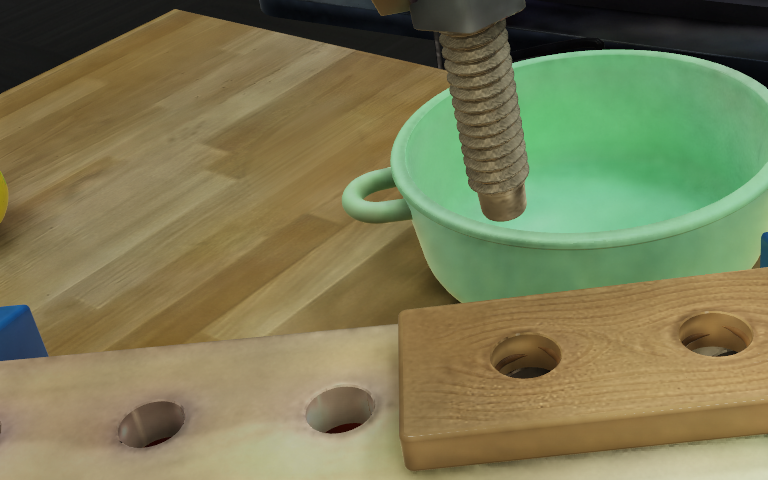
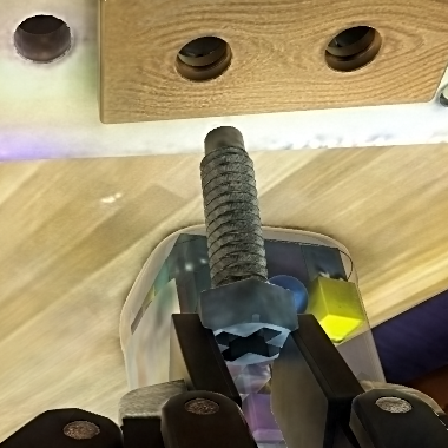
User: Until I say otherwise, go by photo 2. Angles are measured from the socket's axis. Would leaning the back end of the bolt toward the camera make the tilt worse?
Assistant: No
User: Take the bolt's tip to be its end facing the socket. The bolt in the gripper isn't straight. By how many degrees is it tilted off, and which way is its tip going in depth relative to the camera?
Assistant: 3.1°, tip toward the camera
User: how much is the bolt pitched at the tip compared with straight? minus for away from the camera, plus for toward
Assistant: +3.1°
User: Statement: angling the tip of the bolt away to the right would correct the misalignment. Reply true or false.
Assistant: false
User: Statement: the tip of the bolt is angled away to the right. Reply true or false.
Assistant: true
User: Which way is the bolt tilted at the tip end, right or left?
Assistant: Right
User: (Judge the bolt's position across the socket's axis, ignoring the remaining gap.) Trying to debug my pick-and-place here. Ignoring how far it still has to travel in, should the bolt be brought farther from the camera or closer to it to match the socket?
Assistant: Farther
